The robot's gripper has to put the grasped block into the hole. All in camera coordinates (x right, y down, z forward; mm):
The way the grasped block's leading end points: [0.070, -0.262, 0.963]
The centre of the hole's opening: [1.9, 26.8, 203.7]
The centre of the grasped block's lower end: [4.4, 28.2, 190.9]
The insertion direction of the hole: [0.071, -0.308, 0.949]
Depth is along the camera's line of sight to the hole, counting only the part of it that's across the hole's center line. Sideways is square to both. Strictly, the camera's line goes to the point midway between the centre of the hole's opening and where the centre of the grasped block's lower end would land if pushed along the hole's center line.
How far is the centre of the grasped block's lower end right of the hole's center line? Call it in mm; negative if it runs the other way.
3.0
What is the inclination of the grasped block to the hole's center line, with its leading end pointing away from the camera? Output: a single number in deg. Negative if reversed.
2.7
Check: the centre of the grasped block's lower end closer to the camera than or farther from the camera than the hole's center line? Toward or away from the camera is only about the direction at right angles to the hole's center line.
Closer
